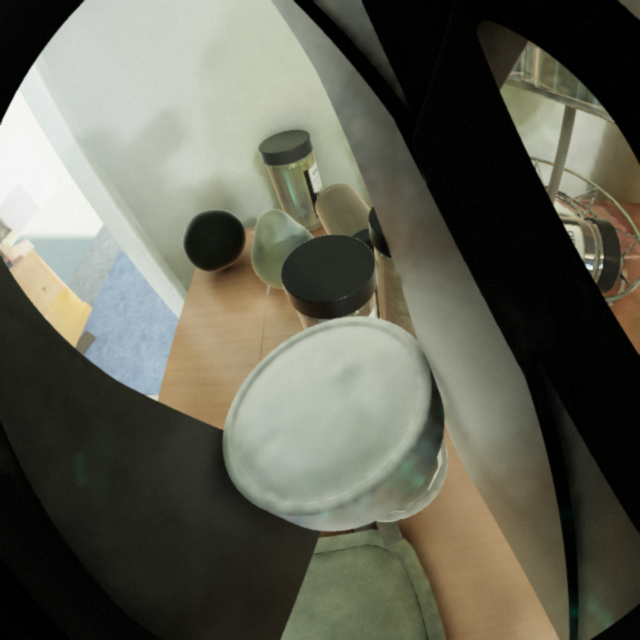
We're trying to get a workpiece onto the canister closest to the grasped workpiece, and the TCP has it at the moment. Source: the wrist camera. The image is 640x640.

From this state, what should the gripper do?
Tilt the workpiece's tail end 16° to the right and 13° toward the bottom of the picture, pivoting on its bottom. Move the workpiece 9.2 mm to the right and 1.5 mm toward the top of the picture. Then push it straight on.
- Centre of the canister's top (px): [386, 453]
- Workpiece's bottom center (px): [341, 430]
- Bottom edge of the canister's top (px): [390, 512]
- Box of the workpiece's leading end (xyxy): [256, 351, 444, 531]
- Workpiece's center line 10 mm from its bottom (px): [318, 405]
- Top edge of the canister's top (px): [382, 398]
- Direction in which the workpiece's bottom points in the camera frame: [0.46, 0.69, 0.56]
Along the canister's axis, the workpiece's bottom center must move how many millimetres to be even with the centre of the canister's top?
Hard to tell when looking along the axis: roughly 25 to 36 mm. A look from the side would help.
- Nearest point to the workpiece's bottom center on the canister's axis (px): [386, 419]
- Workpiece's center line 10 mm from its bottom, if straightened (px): [333, 414]
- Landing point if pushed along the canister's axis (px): [356, 461]
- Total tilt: 21°
